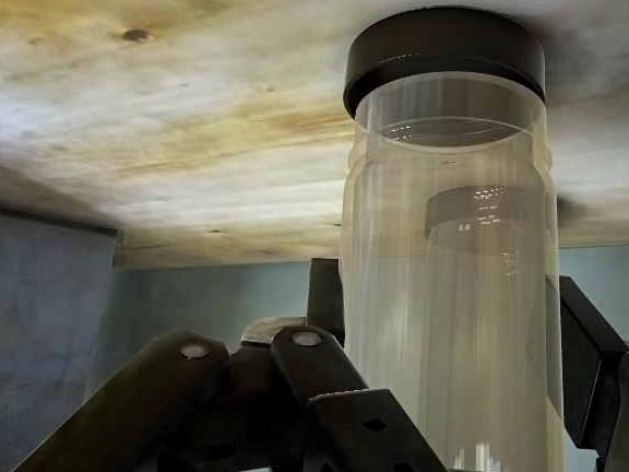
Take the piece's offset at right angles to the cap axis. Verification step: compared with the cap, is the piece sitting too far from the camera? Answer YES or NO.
NO
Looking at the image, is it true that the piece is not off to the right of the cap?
No
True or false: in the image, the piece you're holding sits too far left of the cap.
False
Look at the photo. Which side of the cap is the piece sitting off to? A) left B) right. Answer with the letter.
B
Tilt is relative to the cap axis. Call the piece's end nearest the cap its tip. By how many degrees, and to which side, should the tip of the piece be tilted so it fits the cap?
2° to the right
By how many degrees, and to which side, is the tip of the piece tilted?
2° to the left
